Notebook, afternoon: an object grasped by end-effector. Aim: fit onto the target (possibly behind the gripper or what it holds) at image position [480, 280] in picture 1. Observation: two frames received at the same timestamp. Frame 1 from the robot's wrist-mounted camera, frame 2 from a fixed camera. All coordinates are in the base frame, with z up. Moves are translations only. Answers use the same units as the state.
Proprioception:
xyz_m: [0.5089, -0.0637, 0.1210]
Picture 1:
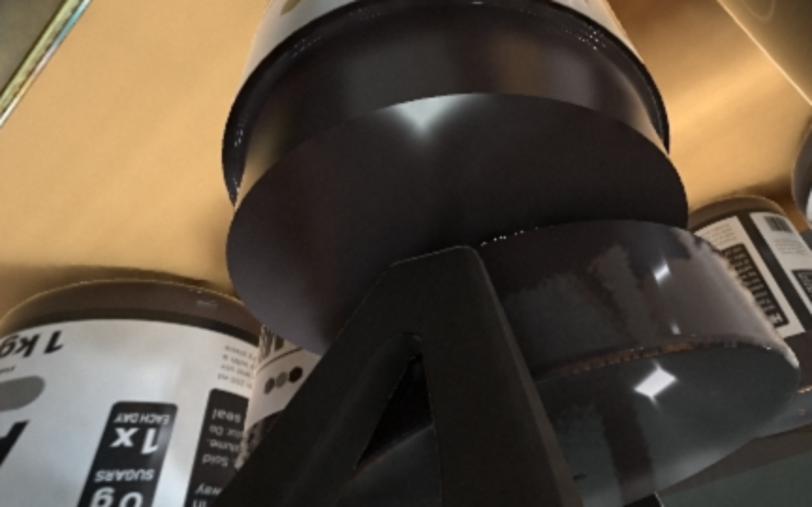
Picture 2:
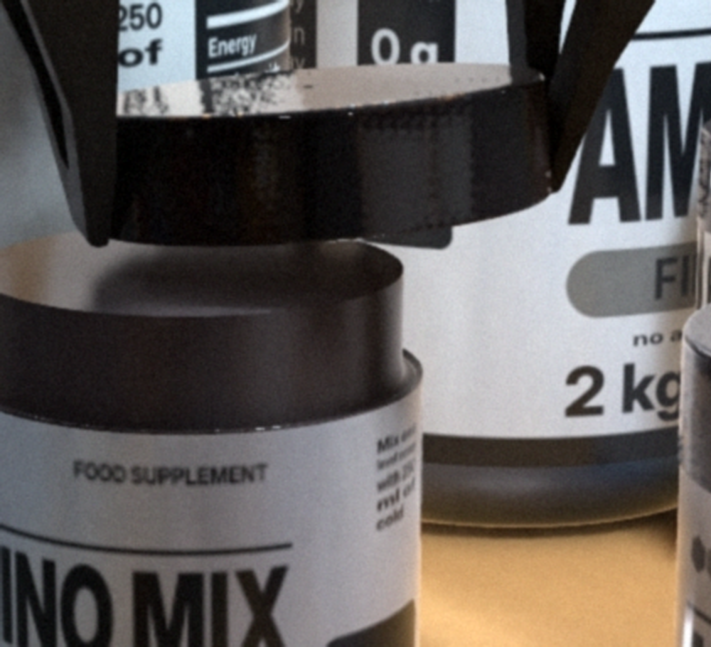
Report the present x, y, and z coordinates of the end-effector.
[0.5089, -0.0637, 0.1210]
